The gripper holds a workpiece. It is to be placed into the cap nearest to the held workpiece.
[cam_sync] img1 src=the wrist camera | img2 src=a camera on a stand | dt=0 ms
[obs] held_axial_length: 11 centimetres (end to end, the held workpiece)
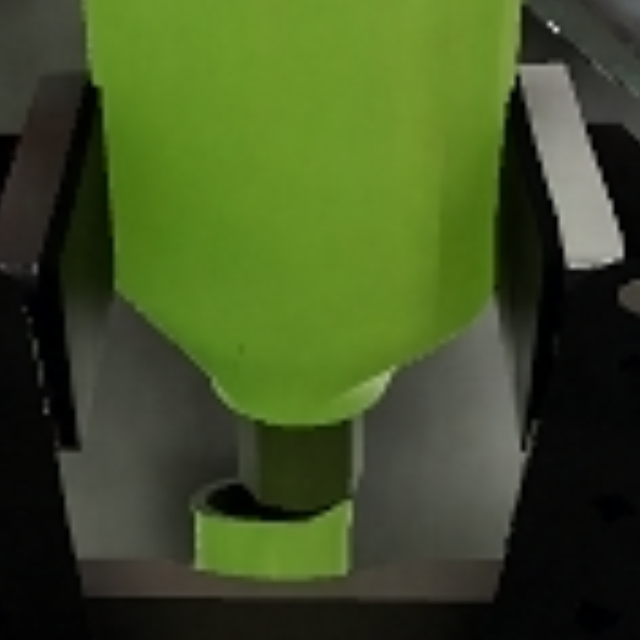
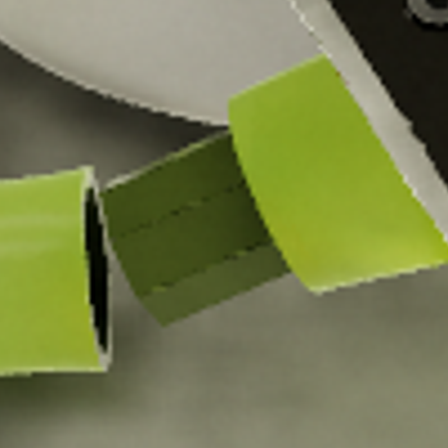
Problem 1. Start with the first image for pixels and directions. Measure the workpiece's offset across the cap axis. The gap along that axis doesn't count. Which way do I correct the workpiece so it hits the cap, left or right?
left
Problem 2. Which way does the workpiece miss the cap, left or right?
right
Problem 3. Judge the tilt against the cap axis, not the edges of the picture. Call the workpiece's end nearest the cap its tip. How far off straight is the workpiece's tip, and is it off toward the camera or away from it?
21°, away from the camera
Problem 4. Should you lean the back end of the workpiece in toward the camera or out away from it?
away
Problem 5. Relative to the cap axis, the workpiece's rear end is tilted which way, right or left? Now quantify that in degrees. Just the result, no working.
0°
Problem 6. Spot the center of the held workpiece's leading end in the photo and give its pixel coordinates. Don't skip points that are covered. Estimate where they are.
(301, 473)
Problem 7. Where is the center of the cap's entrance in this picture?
(272, 499)
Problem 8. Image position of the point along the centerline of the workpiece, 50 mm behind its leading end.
(297, 84)
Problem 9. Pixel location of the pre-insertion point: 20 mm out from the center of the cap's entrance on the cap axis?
(270, 339)
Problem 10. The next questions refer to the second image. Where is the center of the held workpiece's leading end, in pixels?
(136, 253)
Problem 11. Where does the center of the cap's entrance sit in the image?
(97, 269)
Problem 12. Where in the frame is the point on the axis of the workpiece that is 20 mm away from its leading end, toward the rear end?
(334, 167)
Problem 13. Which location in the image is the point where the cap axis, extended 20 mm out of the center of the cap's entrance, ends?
(309, 250)
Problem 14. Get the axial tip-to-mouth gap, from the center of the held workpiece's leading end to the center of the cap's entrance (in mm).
4 mm
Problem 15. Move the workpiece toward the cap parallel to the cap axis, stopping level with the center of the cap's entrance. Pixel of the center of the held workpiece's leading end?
(90, 257)
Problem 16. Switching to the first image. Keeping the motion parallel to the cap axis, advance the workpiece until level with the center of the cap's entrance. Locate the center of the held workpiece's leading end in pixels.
(301, 507)
